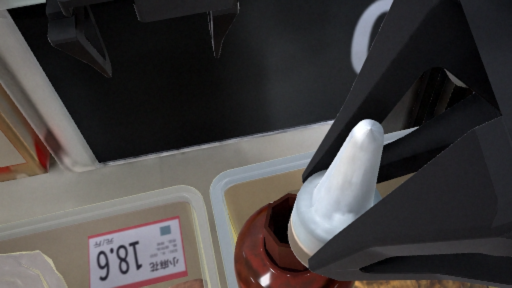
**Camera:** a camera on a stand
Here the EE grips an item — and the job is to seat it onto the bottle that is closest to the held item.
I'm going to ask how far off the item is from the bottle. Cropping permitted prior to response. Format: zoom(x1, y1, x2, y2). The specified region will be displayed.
zoom(210, 58, 440, 288)
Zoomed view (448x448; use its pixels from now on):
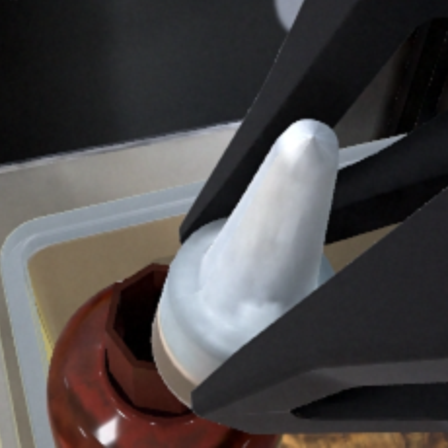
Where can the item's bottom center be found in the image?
(232, 346)
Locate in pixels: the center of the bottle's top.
(166, 316)
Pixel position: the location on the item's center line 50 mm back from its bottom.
(298, 176)
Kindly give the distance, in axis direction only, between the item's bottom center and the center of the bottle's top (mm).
4.9 mm
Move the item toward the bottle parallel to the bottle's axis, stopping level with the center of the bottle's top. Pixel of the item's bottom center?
(231, 358)
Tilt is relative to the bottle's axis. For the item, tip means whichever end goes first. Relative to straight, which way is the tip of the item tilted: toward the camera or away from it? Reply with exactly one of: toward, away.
toward
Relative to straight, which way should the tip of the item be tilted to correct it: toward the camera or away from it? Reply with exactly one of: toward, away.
away
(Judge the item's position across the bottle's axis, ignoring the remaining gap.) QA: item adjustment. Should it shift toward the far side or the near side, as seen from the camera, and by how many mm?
Far side, 6.9 mm
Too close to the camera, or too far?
Too close.
